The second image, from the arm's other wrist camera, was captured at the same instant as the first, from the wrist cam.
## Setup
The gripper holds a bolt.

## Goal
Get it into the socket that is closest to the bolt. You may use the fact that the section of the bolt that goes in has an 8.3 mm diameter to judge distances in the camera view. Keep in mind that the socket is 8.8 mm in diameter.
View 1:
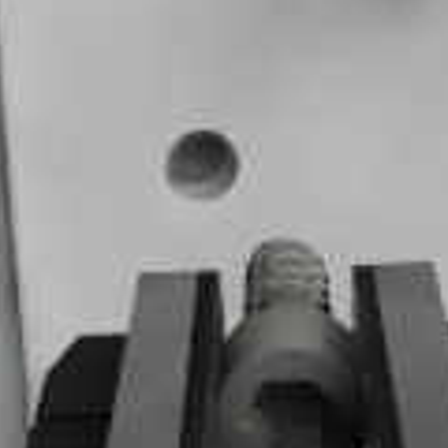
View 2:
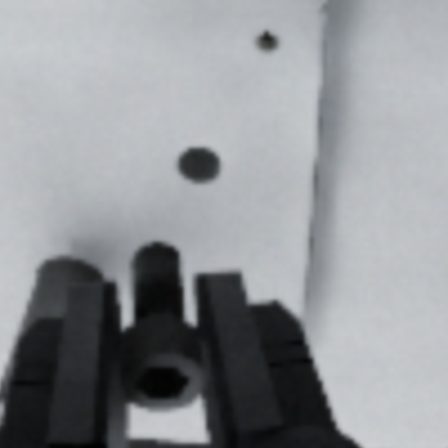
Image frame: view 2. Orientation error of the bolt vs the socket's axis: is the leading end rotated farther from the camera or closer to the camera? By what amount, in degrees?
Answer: Farther, 7.7 degrees
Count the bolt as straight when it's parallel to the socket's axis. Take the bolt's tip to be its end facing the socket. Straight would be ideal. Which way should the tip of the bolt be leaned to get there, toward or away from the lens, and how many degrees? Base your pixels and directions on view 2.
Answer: Toward the lens, 7.7°
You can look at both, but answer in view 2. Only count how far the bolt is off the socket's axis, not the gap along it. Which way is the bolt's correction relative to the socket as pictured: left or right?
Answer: Right
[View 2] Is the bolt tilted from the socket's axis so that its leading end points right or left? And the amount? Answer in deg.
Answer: Left, 9.6 degrees
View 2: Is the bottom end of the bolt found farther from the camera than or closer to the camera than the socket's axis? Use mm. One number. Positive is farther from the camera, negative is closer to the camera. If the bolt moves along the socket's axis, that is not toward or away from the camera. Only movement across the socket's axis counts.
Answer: -3
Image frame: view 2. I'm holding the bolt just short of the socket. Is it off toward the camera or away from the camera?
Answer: It's off toward the camera.
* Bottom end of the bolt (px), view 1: (286, 275)
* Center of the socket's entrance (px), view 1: (202, 167)
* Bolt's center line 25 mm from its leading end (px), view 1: (292, 399)
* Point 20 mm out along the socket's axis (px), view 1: (228, 208)
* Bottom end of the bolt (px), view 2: (156, 259)
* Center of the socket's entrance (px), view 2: (199, 165)
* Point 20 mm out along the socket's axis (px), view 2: (187, 233)
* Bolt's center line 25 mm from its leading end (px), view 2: (161, 367)
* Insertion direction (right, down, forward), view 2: [0.15, -0.60, 0.79]
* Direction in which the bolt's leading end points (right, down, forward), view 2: [-0.04, -0.51, 0.86]
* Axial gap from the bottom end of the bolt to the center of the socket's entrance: 31 mm
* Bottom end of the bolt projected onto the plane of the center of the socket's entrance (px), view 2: (179, 148)
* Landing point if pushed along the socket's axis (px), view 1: (234, 198)
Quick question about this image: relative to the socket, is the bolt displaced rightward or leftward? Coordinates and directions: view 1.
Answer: It's displaced rightward.
